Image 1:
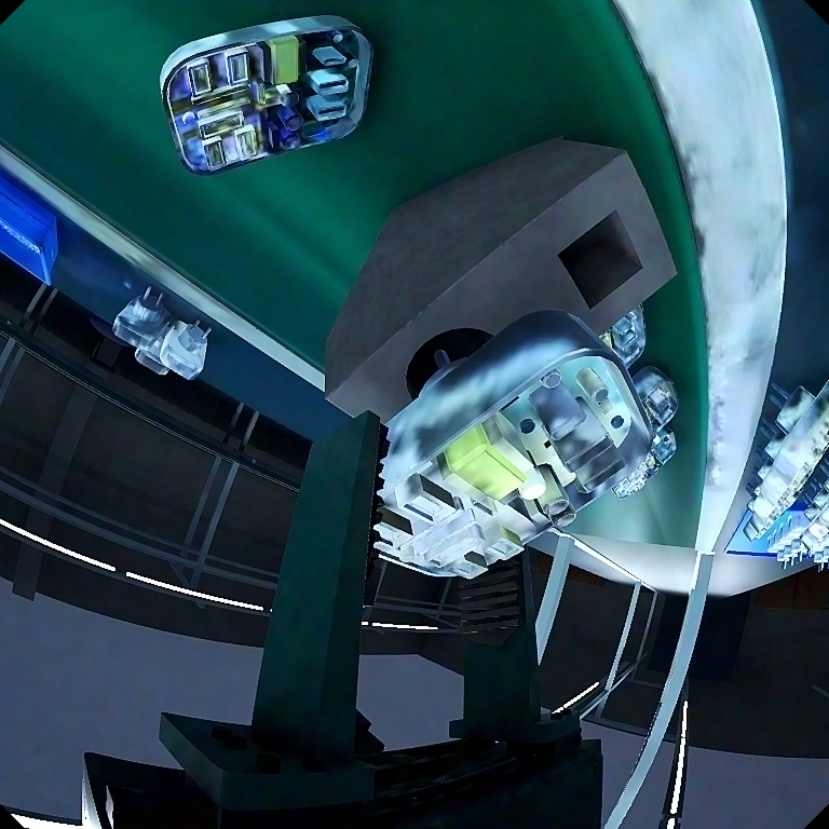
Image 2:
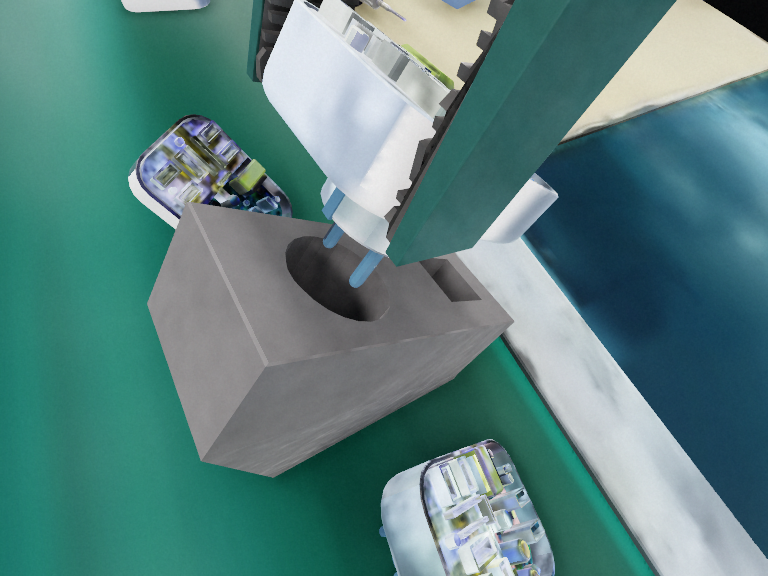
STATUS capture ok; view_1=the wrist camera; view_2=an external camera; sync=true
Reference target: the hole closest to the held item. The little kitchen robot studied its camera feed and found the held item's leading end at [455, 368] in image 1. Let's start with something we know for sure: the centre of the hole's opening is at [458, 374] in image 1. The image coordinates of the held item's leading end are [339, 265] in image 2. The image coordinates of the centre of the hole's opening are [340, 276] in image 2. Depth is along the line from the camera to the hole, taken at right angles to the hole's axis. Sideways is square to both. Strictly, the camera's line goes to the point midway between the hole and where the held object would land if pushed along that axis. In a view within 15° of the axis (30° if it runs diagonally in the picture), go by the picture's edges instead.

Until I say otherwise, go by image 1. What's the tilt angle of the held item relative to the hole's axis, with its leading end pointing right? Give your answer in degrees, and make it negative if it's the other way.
0

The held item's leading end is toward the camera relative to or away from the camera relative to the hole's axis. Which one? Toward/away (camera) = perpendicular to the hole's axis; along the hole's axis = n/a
Toward

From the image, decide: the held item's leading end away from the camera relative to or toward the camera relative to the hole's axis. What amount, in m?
Toward, 0.0043 m

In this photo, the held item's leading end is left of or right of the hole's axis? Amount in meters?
Left, 0.0002 m

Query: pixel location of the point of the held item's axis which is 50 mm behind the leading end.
[500, 469]

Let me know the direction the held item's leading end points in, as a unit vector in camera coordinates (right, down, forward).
[-0.17, -0.64, 0.75]

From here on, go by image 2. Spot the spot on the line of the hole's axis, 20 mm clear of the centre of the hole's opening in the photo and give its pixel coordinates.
[372, 231]

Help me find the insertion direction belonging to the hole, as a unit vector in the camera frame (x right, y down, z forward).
[-0.55, 0.69, 0.48]

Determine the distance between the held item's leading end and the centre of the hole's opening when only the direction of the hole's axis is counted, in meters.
0.0011 m

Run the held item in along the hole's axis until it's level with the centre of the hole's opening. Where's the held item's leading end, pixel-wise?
[337, 267]

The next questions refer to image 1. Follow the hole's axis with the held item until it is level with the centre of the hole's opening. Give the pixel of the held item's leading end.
[454, 366]

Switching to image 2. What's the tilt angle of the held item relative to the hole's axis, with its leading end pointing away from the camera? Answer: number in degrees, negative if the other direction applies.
0
